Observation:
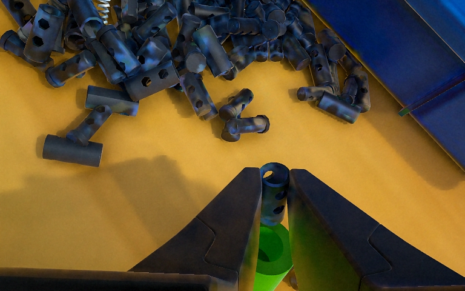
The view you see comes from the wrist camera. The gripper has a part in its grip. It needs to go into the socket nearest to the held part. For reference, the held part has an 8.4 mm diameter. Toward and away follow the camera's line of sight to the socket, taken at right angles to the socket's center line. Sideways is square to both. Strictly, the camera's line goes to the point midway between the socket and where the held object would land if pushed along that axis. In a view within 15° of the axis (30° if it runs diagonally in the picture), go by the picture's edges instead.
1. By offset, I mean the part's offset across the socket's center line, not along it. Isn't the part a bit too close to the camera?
No
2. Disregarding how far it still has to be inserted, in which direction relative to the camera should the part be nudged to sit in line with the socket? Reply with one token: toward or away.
toward
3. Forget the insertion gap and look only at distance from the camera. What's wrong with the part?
Too far from the camera.
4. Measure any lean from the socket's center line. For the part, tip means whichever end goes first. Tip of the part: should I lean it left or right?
Left.
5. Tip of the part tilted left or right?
Right
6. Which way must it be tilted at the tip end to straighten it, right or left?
left
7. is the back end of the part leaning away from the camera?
no
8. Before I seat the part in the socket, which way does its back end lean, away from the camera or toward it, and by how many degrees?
Toward the camera, by 8 degrees.
